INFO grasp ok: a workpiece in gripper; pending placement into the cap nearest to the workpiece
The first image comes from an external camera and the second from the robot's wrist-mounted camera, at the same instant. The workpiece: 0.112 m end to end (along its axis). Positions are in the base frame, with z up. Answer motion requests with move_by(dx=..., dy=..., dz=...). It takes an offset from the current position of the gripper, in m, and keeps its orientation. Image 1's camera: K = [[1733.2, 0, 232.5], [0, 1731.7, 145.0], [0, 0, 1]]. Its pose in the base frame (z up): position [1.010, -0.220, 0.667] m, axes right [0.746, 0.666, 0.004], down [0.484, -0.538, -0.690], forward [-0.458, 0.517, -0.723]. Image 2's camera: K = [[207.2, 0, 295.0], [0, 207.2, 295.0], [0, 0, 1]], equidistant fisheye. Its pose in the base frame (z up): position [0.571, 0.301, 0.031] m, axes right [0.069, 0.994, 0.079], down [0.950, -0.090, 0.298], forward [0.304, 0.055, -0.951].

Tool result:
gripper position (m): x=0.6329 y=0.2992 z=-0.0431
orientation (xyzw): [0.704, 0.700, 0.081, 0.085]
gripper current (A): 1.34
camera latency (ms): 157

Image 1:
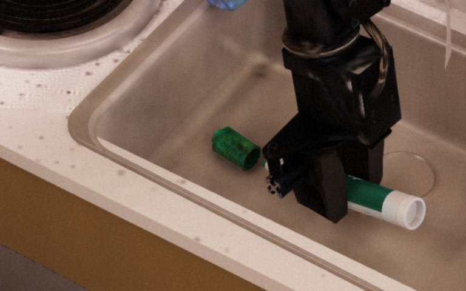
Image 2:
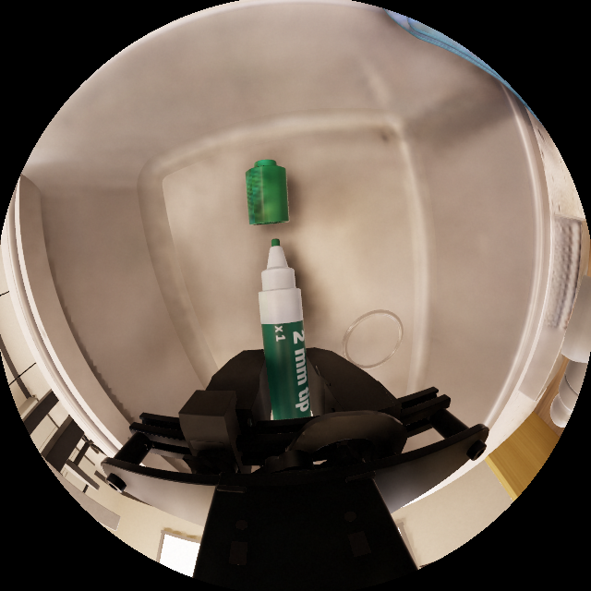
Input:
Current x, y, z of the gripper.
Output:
x=0.6329 y=0.2992 z=-0.0431
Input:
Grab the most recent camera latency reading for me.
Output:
157 ms
